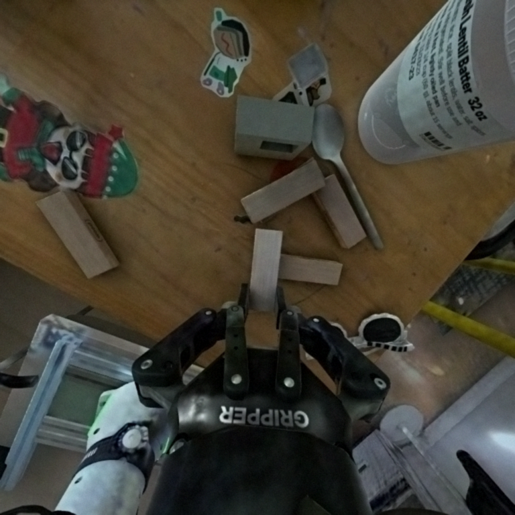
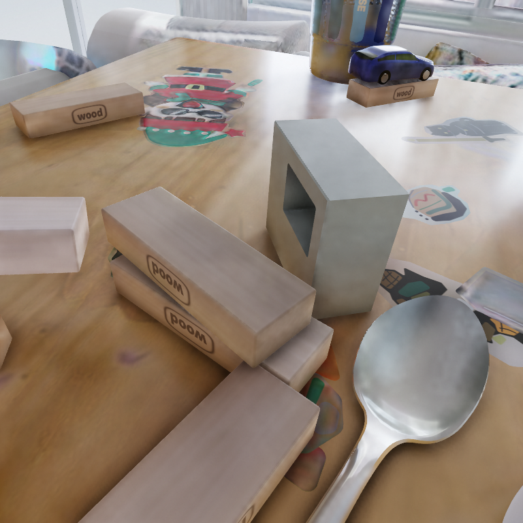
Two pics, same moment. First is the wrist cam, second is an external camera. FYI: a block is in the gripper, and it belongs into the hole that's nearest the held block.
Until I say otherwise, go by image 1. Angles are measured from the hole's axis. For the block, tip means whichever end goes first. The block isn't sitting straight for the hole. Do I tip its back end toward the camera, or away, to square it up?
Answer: Away

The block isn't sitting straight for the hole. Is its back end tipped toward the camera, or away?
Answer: Toward

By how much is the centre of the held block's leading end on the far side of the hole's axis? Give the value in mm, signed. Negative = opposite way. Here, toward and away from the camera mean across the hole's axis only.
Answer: 2.8

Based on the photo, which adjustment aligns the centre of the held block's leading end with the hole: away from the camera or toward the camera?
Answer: Toward

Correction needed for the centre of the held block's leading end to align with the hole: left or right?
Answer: Right

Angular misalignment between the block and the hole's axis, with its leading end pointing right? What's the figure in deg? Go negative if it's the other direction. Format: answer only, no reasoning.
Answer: 1

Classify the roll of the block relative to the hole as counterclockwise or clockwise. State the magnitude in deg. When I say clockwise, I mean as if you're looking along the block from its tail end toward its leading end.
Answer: Counterclockwise, 9 degrees
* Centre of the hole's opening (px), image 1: (278, 147)
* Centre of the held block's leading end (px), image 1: (269, 229)
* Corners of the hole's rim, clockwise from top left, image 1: (262, 140), (299, 145), (291, 152), (259, 148)
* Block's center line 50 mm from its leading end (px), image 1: (263, 282)
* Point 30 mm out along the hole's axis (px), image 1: (275, 184)
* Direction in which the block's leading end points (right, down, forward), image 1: [0.10, -0.99, -0.12]
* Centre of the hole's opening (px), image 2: (297, 208)
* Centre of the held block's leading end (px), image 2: (82, 232)
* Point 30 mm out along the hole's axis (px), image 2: (209, 216)
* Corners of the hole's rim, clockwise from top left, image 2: (287, 162), (316, 207), (307, 258), (282, 209)
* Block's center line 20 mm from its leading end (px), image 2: (11, 233)
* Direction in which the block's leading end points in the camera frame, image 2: [0.97, -0.03, 0.23]
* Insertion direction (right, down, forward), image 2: [0.97, -0.11, 0.22]
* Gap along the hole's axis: 69.7 mm
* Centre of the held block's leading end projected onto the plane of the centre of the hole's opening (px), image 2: (295, 214)
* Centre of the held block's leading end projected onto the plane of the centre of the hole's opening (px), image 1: (275, 148)

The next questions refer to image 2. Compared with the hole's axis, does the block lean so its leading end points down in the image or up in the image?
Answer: Down

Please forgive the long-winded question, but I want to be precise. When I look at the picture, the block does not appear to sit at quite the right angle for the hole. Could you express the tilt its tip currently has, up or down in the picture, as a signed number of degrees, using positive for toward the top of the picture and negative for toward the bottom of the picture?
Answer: -4°
